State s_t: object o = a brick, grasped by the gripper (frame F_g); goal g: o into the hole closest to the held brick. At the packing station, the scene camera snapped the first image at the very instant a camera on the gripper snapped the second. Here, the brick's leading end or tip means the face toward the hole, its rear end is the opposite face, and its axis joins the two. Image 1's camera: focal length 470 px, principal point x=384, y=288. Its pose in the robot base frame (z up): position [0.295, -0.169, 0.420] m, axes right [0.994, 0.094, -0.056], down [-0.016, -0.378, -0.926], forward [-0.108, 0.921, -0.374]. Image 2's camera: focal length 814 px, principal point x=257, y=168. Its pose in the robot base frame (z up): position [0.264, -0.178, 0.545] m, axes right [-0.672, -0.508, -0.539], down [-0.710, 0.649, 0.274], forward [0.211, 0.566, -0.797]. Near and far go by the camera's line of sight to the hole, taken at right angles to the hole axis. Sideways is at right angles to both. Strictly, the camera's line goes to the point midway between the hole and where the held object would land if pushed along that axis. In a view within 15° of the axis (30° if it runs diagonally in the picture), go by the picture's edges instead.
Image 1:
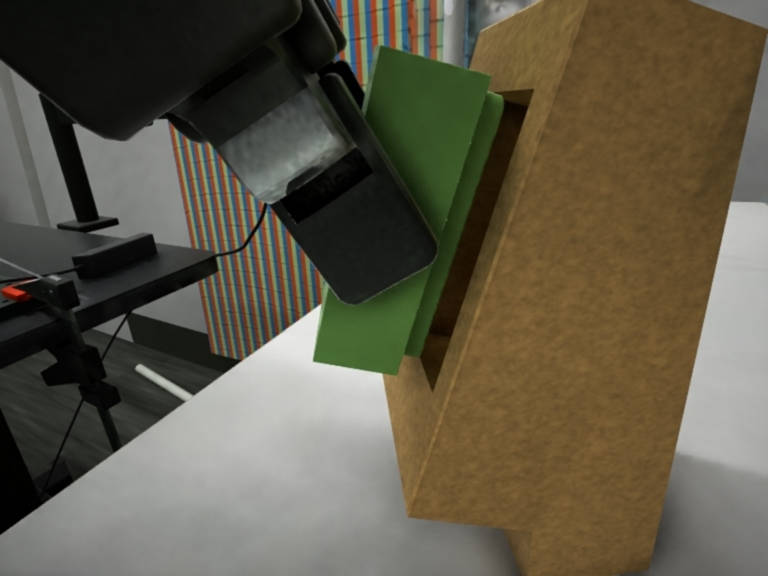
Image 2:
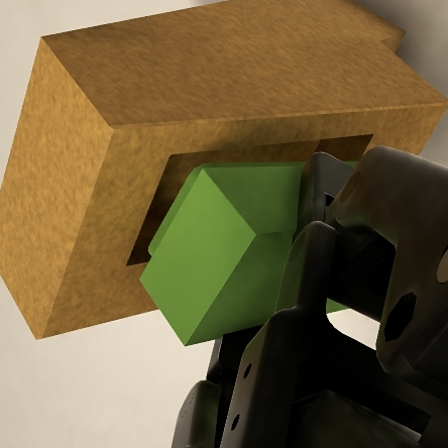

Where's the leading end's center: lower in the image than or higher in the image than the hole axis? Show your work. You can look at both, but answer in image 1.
Leading end at x=446, y=226, hole at x=457, y=237
Gap along the axis ≈ 3.6 mm
Pushed straight in, it lands at x=461, y=229
Its miss has a component of 8.3 px up in the image
Scale that way ≈ 4.37 px/mm
Offset = 8.3 / 4.37 = 1.9 mm
Final answer: higher

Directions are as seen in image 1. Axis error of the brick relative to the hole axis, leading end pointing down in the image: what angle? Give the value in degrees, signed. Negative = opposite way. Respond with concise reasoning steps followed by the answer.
Leading end at x=446, y=226
10 mm back along its center line: x=404, y=216
If it were straight, that would be at x=405, y=216
The difference has a component of 0.5 px down in the image
At about 4.51 px/mm, that's 0.5 / 4.51 = 0.1 mm
Its rear end leans asin(0.1 / 10) = 1° that way, so its leading end points up in the image
Final answer: -1

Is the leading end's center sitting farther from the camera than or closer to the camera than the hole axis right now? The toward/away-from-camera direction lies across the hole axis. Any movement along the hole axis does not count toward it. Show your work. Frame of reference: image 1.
Image 1: leading end at x=446, y=226, hole at x=457, y=237
Image 2: leading end at x=261, y=203, hole at x=258, y=195
Let g be the gap along the axis, d the offset away from image 1's camera, and s the offset downward in image 1
s ≈ -1.9 mm
In image 1 it looks 3.0 mm out along the axis: 0.95 g + 0.3 d = 3.0
In image 2 it looks -0.5 mm across the axis (right is positive): -0.63 d + 0.77 s = -0.5
Solving: g = 3.6 mm, d = -1.5 mm
Final answer: closer

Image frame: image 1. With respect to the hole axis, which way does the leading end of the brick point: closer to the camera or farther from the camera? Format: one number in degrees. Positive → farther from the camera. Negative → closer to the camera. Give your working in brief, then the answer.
If it were straight, the brick would be seen about 74° from end-on
It's seen about 76° from end-on
Its rear end leans 76 - 74 = 2° farther from the camera, so its leading end points closer to the camera
Final answer: -2

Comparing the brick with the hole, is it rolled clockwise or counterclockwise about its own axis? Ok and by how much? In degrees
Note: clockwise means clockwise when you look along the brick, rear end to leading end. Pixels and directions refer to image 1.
clockwise, 7°
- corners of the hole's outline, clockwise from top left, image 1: x=481, y=93, x=534, y=88, x=432, y=394, x=410, y=329
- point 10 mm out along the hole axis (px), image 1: x=417, y=228
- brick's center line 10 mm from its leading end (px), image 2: x=285, y=232
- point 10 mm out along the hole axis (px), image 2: x=281, y=223
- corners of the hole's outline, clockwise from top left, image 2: x=170, y=154, x=374, y=133, x=322, y=226, x=125, y=266
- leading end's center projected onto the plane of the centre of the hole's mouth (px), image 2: x=253, y=193
